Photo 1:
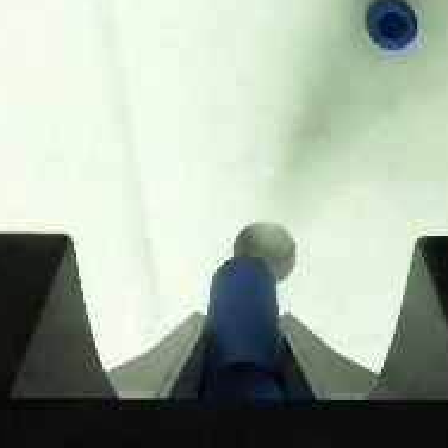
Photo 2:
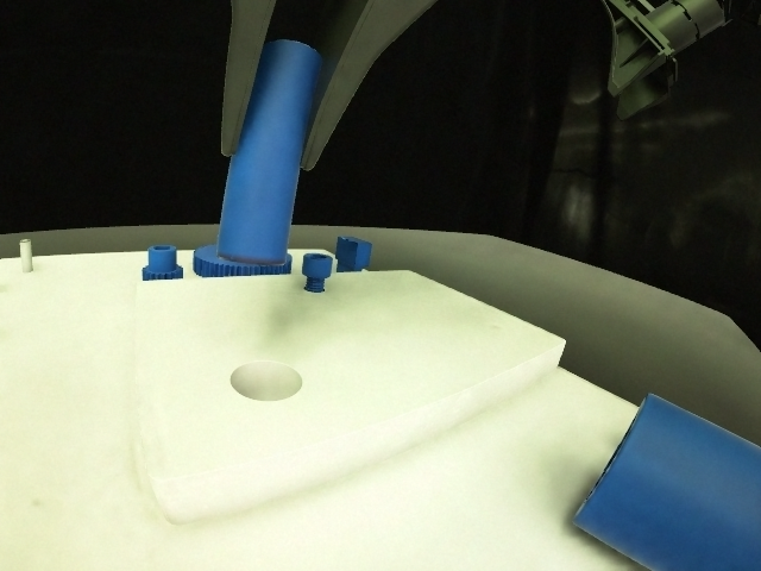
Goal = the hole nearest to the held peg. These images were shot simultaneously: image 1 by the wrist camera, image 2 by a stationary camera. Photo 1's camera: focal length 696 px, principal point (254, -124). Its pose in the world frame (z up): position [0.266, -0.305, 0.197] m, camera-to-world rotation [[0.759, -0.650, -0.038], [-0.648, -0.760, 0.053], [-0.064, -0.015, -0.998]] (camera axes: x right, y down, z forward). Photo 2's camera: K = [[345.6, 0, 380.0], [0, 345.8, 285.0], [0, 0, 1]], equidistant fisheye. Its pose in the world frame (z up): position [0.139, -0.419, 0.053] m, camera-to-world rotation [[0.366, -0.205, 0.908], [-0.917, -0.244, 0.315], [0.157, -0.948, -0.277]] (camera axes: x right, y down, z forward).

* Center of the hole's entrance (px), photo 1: (264, 253)
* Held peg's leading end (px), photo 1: (243, 290)
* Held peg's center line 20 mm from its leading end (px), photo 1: (242, 331)
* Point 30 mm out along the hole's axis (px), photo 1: (258, 322)
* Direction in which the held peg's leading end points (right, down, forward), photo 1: [-0.01, 0.17, 0.99]
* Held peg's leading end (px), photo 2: (250, 260)
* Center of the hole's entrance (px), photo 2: (266, 378)
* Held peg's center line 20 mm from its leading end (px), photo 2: (264, 170)
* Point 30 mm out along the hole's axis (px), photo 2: (272, 254)
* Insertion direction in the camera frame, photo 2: [-0.16, 0.95, 0.28]
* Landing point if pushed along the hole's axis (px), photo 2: (248, 368)
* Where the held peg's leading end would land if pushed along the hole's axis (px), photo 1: (251, 233)
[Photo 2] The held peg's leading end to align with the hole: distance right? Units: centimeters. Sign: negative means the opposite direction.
+0.45
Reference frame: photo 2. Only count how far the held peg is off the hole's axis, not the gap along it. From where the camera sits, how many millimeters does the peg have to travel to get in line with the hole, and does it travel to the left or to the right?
4.5 mm, to the right
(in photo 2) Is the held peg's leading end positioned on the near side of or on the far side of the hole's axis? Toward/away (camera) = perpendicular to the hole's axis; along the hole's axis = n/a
Far side
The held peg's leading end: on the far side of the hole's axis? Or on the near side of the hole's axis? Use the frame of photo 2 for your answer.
Far side
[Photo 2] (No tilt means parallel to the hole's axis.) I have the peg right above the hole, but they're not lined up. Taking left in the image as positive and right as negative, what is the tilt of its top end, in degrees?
-3°
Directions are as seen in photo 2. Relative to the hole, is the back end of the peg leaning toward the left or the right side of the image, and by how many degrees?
Toward the right side, 3 degrees
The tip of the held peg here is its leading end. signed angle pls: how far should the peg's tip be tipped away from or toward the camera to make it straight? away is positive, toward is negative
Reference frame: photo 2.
+10°
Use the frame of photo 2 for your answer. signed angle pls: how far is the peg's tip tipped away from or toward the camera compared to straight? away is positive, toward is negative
-10°
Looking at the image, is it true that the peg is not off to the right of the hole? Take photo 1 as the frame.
Yes
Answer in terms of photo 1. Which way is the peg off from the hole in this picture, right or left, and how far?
Left, 4.2 mm
